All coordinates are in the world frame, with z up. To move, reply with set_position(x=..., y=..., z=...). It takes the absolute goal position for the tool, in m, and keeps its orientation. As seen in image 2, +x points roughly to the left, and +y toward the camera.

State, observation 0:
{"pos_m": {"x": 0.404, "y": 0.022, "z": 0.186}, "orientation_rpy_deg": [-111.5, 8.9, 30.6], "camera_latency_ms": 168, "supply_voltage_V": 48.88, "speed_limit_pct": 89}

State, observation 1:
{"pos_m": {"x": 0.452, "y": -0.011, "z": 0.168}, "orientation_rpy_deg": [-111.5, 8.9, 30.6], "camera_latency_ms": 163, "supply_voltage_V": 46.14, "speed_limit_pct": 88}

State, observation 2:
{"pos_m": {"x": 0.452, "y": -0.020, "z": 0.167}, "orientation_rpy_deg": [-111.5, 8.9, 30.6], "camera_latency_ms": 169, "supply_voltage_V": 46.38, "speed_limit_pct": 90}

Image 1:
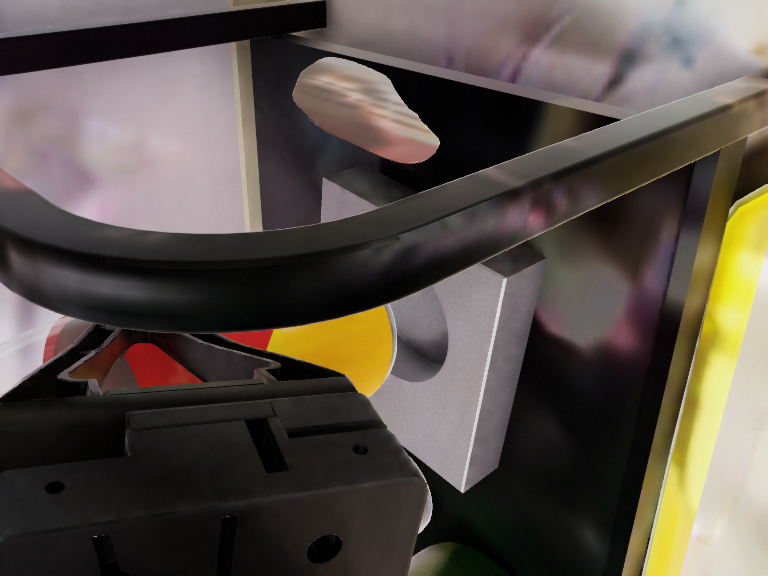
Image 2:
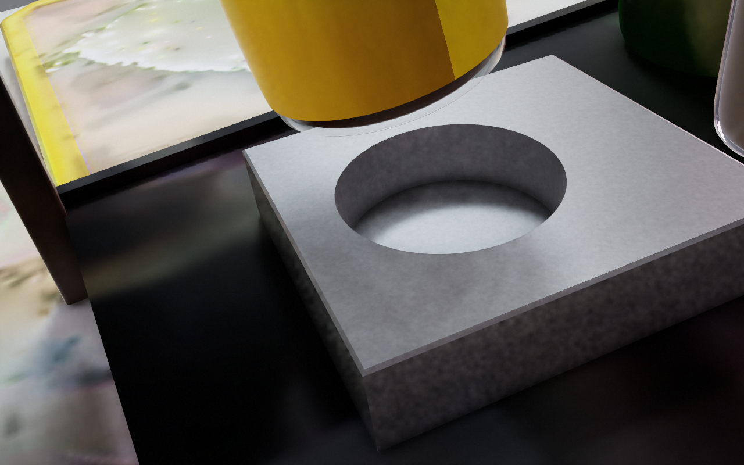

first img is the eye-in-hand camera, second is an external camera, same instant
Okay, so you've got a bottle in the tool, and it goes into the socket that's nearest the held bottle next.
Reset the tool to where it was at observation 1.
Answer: set_position(x=0.452, y=-0.011, z=0.168)
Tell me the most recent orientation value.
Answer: [-111.5, 8.9, 30.6]
